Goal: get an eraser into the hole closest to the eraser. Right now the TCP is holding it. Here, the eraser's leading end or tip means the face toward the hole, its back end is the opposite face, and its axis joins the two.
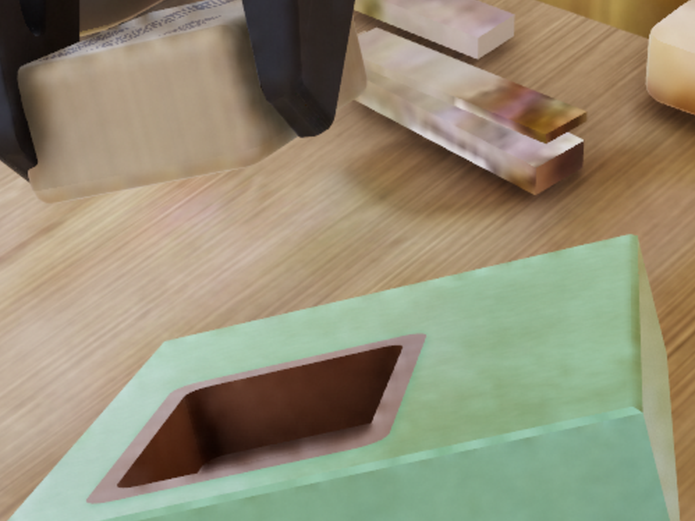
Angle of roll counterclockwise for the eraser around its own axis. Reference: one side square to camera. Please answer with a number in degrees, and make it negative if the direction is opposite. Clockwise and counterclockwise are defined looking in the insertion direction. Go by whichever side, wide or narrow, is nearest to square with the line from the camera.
-22.4

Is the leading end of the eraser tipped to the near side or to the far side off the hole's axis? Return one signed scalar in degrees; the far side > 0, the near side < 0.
2.0

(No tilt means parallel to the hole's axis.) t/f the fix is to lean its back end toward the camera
false

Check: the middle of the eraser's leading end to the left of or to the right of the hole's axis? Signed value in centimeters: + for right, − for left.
0.15

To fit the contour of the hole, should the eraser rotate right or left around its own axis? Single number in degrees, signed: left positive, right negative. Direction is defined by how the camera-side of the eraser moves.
-10.5

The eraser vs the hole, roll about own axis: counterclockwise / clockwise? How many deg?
clockwise, 10.5°

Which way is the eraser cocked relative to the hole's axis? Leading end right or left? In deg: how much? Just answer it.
left, 1.1°

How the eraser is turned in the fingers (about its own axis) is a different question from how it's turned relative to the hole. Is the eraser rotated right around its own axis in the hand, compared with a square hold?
no
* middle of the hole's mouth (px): [268, 411]
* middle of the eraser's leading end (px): [212, 147]
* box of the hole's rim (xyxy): [111, 342, 405, 491]
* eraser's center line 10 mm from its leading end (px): [188, 53]
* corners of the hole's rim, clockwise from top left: [188, 390], [405, 342], [365, 436], [111, 491]
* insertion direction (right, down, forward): [0.26, 0.96, 0.11]
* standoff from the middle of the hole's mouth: 2.85 cm
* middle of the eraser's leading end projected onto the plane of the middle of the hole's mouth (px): [282, 409]
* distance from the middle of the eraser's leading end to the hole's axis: 0.17 cm
